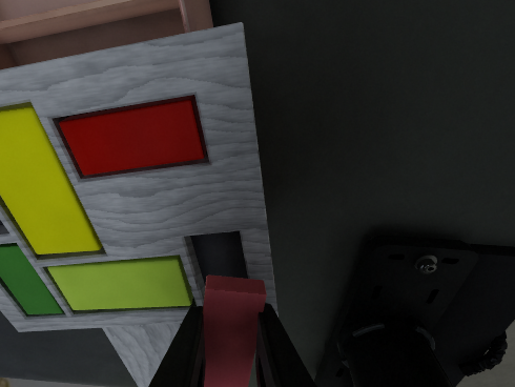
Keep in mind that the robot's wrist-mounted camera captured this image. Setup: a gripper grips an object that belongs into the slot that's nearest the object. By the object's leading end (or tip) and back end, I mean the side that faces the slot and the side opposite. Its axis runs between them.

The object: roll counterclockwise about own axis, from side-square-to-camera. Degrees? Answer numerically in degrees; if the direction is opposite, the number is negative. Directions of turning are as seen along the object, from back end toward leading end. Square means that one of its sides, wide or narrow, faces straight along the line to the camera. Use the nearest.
-7
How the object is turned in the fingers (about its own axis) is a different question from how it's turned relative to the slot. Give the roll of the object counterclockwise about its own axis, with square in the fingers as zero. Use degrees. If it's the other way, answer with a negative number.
-7
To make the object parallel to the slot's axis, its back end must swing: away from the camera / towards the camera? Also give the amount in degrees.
11° away
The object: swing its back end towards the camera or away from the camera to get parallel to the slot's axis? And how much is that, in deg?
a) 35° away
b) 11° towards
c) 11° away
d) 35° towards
c
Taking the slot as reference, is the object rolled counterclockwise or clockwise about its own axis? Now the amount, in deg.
16° clockwise
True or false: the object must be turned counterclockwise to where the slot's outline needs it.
True
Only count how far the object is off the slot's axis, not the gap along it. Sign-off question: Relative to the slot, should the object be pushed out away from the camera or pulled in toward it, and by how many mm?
In toward the camera, 2.5 mm
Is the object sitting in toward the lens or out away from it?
out
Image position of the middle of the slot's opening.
(221, 278)
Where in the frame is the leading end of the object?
(227, 327)
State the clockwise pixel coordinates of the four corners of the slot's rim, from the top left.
(181, 236), (240, 231), (255, 312), (206, 315)
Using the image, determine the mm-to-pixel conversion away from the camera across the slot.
1.7
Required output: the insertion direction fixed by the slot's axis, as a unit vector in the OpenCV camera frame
[0.06, -0.51, 0.86]
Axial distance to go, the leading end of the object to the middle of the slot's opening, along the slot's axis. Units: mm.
19.9 mm
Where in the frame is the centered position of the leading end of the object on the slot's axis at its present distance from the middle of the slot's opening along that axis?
(217, 321)
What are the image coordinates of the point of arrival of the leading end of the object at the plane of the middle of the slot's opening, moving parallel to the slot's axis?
(230, 283)
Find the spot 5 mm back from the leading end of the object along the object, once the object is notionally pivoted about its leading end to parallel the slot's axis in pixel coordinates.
(227, 340)
